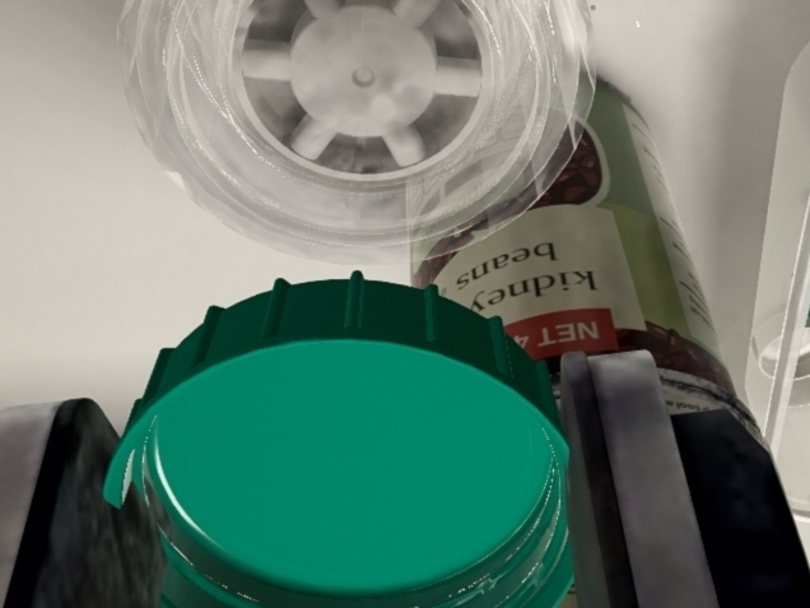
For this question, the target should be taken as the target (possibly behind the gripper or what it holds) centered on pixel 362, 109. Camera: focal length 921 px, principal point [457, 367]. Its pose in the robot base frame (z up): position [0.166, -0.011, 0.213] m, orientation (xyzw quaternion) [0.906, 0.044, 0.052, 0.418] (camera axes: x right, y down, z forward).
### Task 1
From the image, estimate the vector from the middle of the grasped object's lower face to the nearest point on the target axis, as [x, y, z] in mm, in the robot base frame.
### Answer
[-0.5, 17.2, 0.0]

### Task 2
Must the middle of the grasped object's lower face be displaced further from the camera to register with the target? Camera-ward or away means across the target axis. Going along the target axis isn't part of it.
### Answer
no

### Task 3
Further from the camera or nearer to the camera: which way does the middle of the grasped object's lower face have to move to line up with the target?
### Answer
nearer

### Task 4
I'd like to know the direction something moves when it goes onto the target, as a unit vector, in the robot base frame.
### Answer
[0.00, 0.00, -1.00]

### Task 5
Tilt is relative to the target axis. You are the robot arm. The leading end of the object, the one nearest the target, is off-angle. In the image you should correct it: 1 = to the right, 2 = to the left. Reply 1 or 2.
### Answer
2

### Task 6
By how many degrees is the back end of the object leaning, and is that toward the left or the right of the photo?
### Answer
2°, toward the left.

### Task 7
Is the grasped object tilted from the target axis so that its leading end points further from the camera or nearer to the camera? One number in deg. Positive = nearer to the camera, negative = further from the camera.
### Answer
-14

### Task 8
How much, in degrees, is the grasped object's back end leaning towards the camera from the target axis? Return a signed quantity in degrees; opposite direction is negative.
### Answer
14

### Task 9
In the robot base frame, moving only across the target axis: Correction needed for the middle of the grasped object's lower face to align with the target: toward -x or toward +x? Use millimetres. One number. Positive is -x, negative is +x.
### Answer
0.5

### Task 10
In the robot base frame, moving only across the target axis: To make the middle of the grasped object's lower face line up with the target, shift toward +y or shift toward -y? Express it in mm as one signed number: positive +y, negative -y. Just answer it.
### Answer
17.2

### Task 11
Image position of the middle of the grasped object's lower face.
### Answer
[356, 449]

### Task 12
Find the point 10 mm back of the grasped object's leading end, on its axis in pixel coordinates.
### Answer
[350, 527]

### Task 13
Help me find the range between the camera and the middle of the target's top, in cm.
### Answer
9.5 cm

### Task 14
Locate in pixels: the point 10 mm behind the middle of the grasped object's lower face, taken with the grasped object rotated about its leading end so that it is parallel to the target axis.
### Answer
[354, 545]

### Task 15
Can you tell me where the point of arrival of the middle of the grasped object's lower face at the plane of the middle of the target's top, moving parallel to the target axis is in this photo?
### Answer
[359, 240]

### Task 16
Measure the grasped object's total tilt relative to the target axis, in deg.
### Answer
14

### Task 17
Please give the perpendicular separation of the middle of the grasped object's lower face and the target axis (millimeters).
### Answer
17.2
